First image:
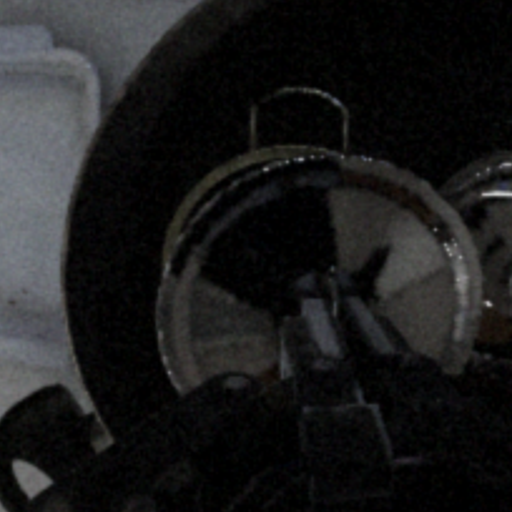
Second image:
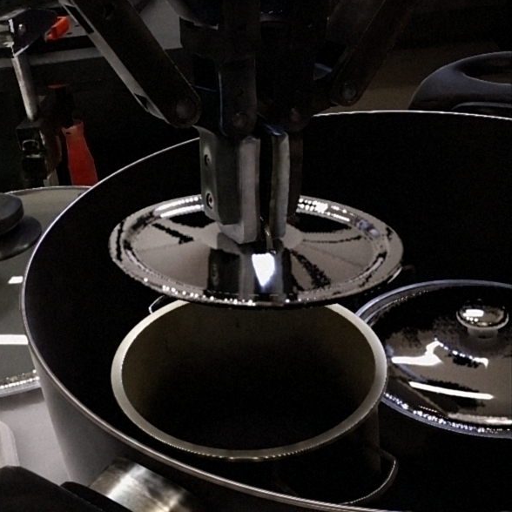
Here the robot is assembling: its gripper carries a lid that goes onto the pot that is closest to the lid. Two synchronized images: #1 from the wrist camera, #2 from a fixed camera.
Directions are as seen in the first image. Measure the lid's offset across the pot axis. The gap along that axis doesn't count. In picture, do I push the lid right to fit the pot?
No

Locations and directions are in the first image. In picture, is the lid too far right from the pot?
Yes

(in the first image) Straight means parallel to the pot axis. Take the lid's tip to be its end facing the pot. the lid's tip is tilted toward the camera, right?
no

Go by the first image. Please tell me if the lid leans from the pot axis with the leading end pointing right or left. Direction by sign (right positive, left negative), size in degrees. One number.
-9

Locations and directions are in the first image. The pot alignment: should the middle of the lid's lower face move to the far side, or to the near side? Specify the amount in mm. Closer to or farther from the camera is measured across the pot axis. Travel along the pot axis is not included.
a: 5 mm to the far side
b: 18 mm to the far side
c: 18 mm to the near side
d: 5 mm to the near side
a

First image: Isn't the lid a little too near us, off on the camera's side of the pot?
Yes
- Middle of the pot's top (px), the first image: (292, 278)
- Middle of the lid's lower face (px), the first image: (325, 320)
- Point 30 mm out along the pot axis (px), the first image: (290, 317)
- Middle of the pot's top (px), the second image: (242, 359)
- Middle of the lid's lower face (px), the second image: (250, 245)
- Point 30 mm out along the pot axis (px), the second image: (233, 289)
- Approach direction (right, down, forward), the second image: [0.19, 0.90, 0.39]
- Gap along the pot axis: 41 mm
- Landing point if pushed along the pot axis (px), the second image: (261, 341)
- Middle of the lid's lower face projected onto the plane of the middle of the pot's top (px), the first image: (322, 264)

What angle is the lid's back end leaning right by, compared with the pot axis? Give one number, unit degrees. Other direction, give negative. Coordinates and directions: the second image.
+6

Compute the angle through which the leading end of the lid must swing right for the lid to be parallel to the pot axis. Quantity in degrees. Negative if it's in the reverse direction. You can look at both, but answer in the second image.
+6
